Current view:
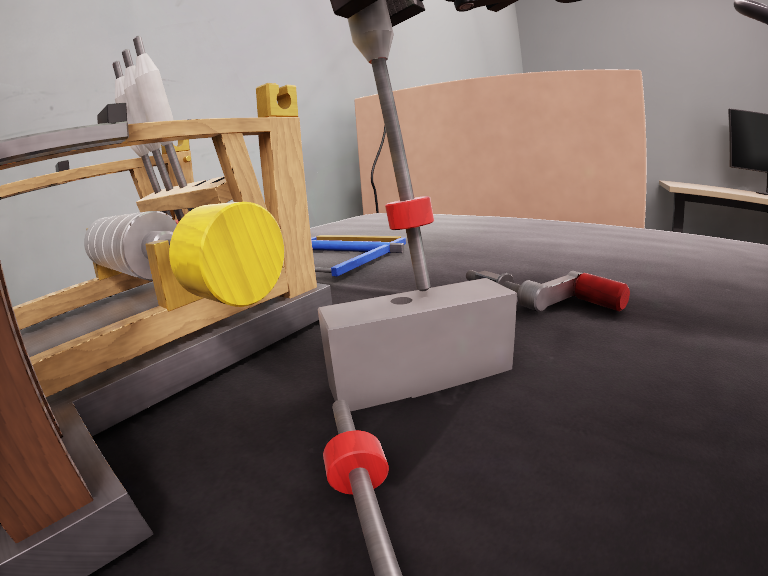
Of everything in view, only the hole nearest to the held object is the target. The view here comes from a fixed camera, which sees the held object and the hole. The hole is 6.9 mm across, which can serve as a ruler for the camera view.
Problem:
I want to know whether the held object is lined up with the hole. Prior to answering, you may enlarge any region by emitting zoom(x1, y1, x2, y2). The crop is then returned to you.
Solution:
zoom(330, 210, 460, 340)
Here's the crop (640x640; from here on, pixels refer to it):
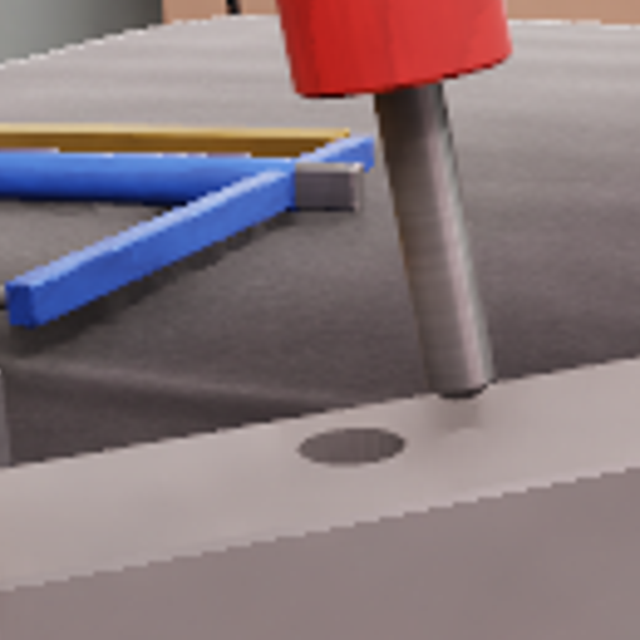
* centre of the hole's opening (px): (352, 446)
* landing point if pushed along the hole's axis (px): (464, 422)
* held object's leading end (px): (463, 393)
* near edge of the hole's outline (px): (351, 465)
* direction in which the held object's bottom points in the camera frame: [0.20, 0.95, 0.26]
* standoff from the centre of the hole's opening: 2.0 mm
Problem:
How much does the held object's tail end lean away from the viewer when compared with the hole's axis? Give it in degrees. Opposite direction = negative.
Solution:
2
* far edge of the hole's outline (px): (352, 428)
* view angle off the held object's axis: 74°
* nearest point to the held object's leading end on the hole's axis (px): (350, 417)
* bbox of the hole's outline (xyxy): [298, 428, 406, 465]
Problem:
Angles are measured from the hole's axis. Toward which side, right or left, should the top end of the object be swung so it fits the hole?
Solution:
right
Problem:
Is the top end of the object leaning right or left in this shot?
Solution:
Left.
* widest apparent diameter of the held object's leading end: 69 px
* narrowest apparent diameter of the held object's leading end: 19 px
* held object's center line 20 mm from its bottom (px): (407, 91)
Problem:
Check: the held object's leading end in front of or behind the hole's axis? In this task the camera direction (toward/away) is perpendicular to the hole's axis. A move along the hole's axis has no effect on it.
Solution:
behind
